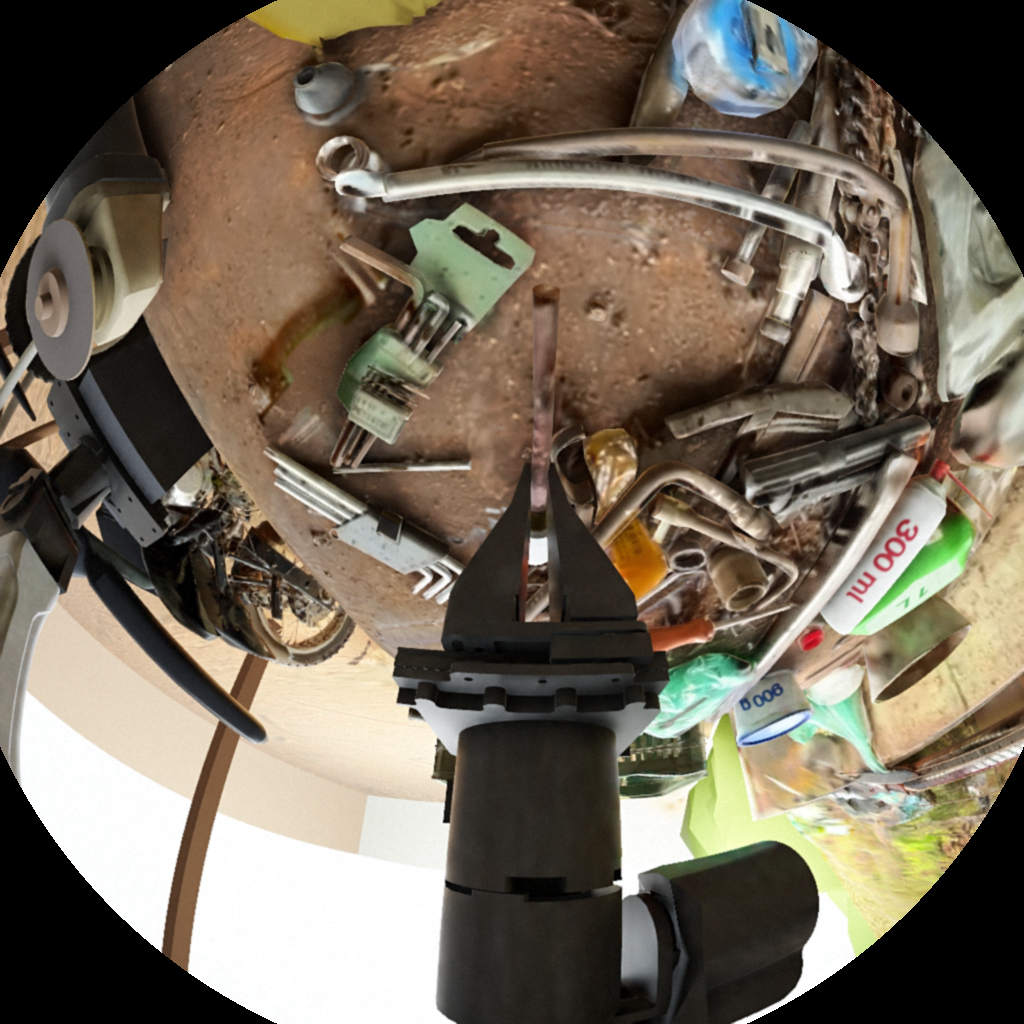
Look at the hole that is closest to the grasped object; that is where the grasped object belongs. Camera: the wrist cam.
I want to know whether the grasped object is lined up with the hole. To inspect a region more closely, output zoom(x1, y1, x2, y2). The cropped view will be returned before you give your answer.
zoom(490, 440, 590, 540)
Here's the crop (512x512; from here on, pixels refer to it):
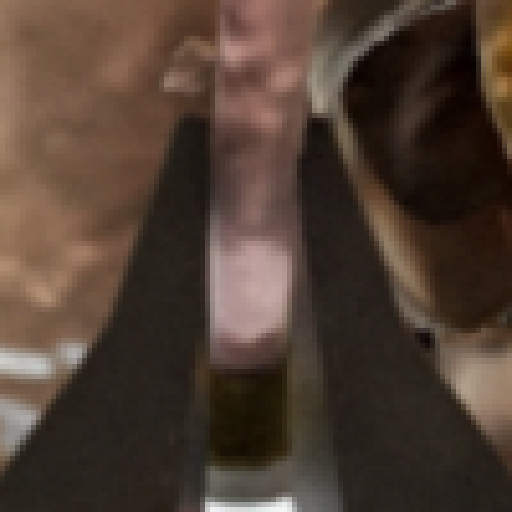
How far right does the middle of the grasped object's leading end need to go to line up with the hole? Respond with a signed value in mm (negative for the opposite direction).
-0.1
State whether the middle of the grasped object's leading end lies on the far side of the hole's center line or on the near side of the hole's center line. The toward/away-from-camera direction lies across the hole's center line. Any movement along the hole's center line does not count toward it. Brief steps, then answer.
Leading end at (244, 345), hole at (241, 396)
Gap along the axis ≈ 1.6 mm
Pushed straight in, it lands at (244, 352)
Its miss has a component of 44.4 px to the far side
Scale that way ≈ 9.42 px/mm
Offset = 44.4 / 9.42 = 4.7 mm
So: far side
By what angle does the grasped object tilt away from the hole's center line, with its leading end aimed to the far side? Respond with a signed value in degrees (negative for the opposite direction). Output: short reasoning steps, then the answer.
Leading end at (244, 345)
30 mm back along its center line: (253, 172)
If it were straight, that would be at (251, 196)
The difference has a component of 24.7 px to the far side
At about 10.42 px/mm, that's 24.7 / 10.42 = 2.4 mm
Its rear end leans asin(2.4 / 30) = 5° that way, so its leading end points to the near side
So: -5
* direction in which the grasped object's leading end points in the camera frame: [0.03, 0.48, 0.88]
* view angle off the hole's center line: 23°
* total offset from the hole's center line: 4.7 mm
